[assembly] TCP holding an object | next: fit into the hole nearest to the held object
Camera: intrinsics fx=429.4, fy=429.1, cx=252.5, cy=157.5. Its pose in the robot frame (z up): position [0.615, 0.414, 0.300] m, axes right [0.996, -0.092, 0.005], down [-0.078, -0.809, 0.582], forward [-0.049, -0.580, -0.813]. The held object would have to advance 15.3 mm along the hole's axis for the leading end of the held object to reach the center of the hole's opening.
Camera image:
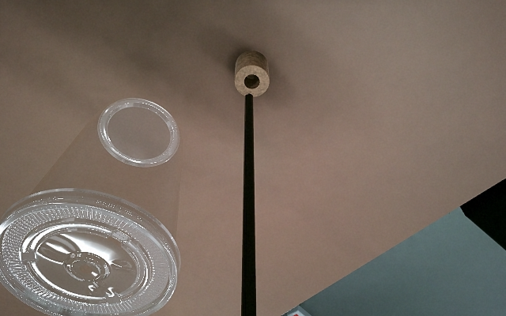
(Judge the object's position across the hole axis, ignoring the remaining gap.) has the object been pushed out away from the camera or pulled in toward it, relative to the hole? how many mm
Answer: pushed out away from the camera, 4.1 mm
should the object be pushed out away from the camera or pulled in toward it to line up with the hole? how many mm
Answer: pulled in toward the camera, 4.1 mm
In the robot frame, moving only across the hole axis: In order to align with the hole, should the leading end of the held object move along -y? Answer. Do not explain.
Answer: No
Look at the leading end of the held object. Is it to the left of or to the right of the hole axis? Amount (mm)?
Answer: Left, 2.0 mm
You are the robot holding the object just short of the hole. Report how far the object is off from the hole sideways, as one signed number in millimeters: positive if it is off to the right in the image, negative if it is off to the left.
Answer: -2.0 mm
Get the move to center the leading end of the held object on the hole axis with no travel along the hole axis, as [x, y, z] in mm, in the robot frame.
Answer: [2.4, 3.9, 0.0]
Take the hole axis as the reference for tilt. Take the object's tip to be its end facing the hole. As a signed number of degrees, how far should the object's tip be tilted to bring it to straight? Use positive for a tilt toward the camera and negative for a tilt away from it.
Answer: -2°
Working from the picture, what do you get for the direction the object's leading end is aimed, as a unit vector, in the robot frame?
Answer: [0.00, 0.04, -1.00]
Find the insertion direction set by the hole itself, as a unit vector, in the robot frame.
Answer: [0.00, 0.00, -1.00]
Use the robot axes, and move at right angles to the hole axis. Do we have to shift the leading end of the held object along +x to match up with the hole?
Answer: Yes
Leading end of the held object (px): (248, 97)
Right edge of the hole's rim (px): (259, 81)
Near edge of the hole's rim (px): (251, 74)
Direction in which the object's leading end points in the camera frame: [-0.01, -0.61, 0.79]
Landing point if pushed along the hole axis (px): (249, 87)
